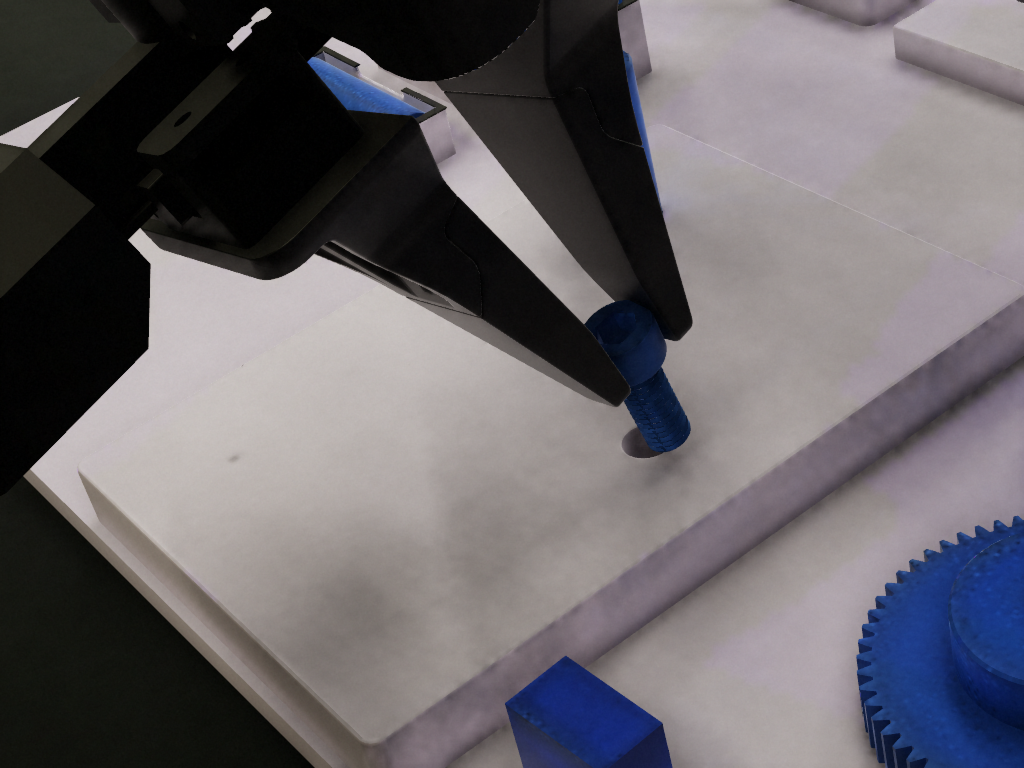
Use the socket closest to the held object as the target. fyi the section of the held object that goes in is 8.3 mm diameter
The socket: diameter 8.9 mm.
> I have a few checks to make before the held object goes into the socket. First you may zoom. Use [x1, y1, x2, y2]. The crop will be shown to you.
[550, 280, 790, 520]
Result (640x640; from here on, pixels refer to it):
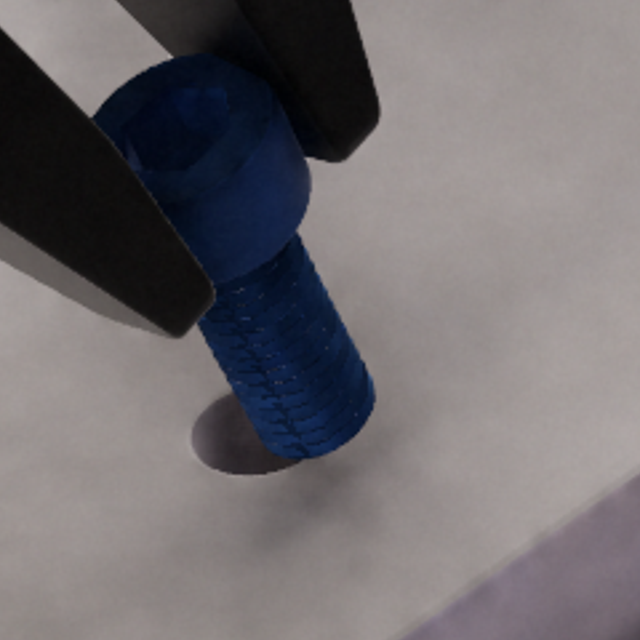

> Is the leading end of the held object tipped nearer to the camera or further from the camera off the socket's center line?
Further

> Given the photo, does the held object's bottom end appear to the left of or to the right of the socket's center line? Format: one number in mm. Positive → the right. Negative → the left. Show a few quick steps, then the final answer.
Leading end at (318, 413), socket at (259, 427)
Gap along the axis ≈ 4.2 mm
Pushed straight in, it lands at (327, 462)
Its miss has a component of 59.9 px to the right
Scale that way ≈ 15.21 px/mm
Offset = 59.9 / 15.21 = 3.9 mm
So: +3.9

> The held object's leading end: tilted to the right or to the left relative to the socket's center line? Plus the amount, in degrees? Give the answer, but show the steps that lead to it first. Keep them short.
Leading end at (318, 413)
20 mm back along its center line: (216, 213)
If it were straight, that would be at (270, 168)
The difference has a component of 61.9 px to the left
At about 16.0 px/mm, that's 61.9 / 16.0 = 3.9 mm
Its tail end leans asin(3.9 / 20) = 11° that way, so its leading end points to the right
So: 11 degrees right

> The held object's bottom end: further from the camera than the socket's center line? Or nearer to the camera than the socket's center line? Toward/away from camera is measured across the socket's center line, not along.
Nearer

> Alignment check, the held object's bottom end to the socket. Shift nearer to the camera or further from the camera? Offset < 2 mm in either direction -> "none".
Further
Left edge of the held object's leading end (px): (258, 433)
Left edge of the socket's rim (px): (192, 440)
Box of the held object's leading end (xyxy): [258, 364, 378, 462]
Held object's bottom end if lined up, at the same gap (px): (249, 378)
